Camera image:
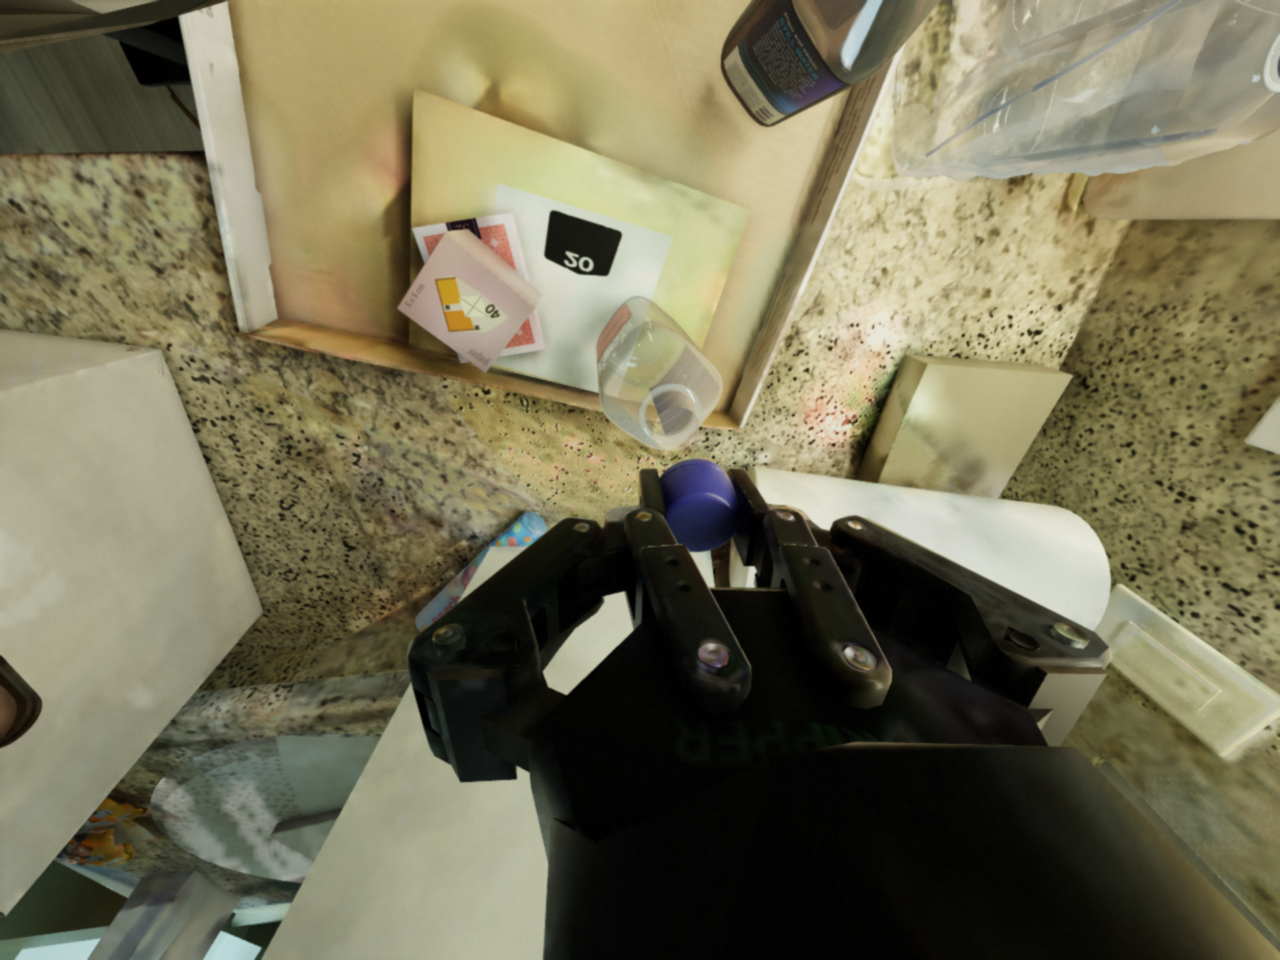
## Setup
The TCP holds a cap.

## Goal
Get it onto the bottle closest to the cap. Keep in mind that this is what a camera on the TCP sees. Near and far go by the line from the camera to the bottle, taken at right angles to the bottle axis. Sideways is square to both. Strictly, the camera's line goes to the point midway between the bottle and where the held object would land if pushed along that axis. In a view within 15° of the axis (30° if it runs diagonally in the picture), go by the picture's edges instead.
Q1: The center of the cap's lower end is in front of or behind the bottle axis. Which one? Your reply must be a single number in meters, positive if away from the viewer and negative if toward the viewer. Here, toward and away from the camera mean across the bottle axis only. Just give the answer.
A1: 0.0023
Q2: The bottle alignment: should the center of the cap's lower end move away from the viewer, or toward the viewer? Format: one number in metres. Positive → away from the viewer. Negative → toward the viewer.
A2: -0.0023
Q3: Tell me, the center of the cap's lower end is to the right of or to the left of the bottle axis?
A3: left
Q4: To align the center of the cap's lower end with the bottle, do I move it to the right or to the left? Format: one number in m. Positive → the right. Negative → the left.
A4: 0.0029
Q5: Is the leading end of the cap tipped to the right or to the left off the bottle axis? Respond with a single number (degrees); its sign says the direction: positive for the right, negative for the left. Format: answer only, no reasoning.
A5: 6
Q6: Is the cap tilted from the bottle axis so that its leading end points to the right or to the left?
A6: right
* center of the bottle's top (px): (676, 429)
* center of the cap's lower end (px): (692, 488)
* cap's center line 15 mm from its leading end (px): (697, 513)
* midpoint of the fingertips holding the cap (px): (690, 490)
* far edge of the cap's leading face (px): (703, 514)
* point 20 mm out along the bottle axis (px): (684, 448)
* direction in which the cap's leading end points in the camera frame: [-0.02, -0.60, 0.80]
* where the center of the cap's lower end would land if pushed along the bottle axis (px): (672, 436)
